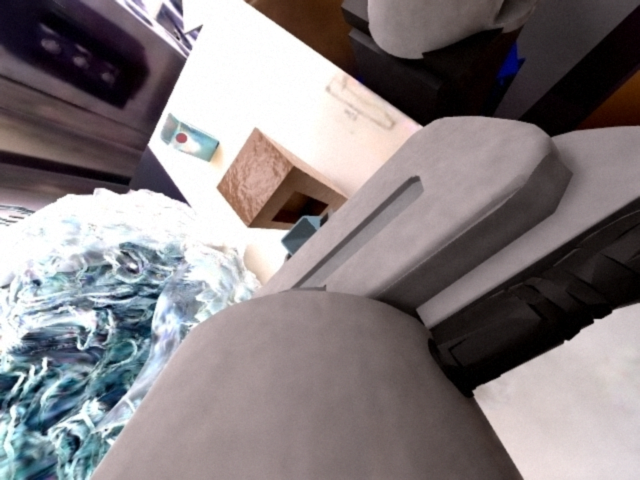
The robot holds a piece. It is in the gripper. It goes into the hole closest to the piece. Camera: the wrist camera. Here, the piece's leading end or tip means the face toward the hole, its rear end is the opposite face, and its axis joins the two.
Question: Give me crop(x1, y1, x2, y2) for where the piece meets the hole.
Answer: crop(240, 170, 360, 290)
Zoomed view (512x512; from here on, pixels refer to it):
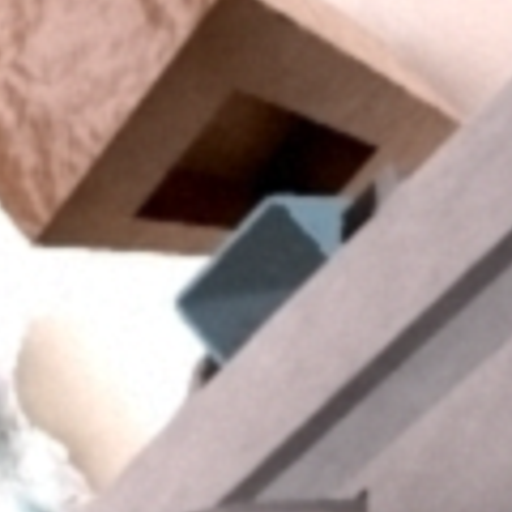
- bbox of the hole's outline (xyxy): [131, 87, 380, 238]
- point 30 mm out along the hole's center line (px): (364, 275)
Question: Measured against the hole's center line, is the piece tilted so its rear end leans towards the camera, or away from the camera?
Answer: away
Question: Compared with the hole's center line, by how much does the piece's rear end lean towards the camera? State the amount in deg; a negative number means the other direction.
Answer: -6
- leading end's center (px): (296, 241)
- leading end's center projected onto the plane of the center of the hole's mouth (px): (256, 197)
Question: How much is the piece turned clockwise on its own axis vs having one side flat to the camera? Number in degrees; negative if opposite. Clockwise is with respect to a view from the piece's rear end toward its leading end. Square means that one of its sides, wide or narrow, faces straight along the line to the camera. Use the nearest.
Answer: -18
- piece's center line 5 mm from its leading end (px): (311, 259)
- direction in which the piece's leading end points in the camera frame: [-0.65, -0.74, 0.17]
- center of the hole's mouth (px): (273, 177)
